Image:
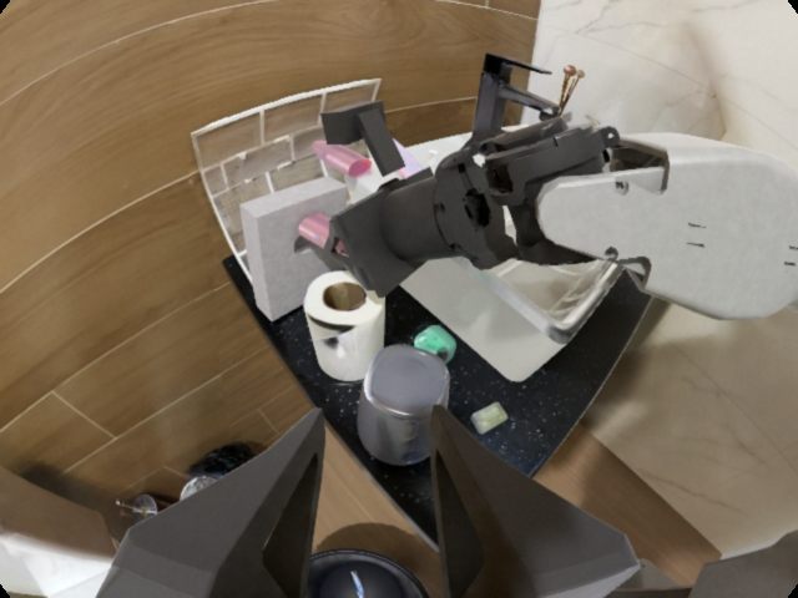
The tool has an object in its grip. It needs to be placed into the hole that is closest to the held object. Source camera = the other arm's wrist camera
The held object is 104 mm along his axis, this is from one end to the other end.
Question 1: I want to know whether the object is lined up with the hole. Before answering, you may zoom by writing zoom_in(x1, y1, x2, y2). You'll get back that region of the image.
zoom_in(240, 160, 370, 290)
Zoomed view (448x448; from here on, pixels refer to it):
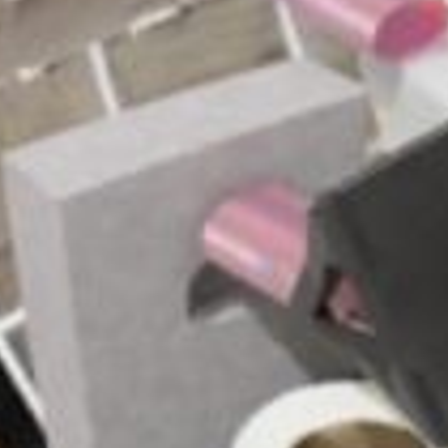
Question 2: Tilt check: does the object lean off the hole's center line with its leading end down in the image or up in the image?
down
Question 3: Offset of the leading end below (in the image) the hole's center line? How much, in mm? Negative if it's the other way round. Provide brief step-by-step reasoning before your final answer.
Leading end at [244, 223], hole at [237, 281]
Gap along the axis ≈ 3.6 mm
Pushed straight in, it lands at [238, 219]
Its miss has a component of 52.3 px up in the image
Scale that way ≈ 3.16 px/mm
Offset = 52.3 / 3.16 = 16.6 mm
Final answer: -16.6
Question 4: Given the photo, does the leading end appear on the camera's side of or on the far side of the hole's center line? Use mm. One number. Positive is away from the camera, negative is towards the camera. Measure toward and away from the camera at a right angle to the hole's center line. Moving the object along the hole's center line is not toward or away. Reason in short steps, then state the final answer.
Leading end at [244, 223], hole at [237, 281]
Gap along the axis ≈ 3.6 mm
Pushed straight in, it lands at [238, 219]
Its miss has a component of 35.1 px towards the camera
Scale that way ≈ 2.16 px/mm
Offset = 35.1 / 2.16 = 16.2 mm
Final answer: -16.2
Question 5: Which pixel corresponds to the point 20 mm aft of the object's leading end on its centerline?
[288, 248]
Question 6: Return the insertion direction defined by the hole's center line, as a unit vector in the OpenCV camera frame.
[-0.74, -0.52, 0.43]
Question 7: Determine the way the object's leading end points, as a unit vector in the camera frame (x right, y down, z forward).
[-0.79, -0.49, 0.36]
